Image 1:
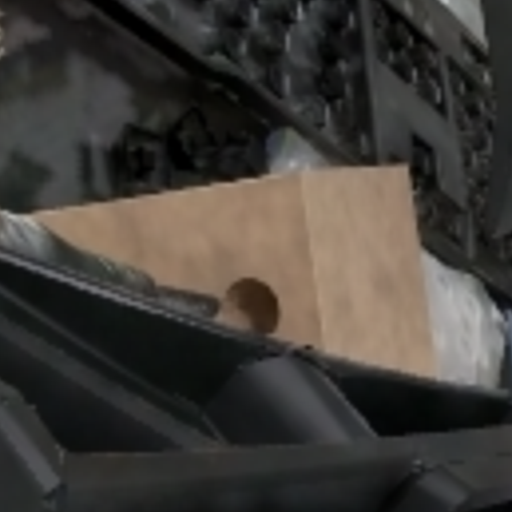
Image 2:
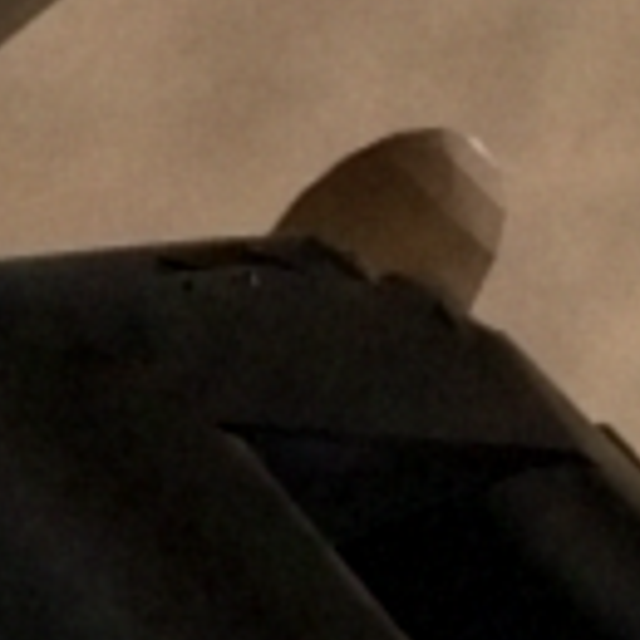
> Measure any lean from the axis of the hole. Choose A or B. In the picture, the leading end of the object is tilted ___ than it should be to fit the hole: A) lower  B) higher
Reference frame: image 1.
A
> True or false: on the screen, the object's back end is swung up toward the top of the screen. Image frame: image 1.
True
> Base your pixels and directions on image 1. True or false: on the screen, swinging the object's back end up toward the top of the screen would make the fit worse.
True
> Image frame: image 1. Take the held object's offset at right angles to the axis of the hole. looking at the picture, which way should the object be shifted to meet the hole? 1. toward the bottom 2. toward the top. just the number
1
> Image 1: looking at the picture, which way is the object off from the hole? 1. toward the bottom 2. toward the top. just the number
2
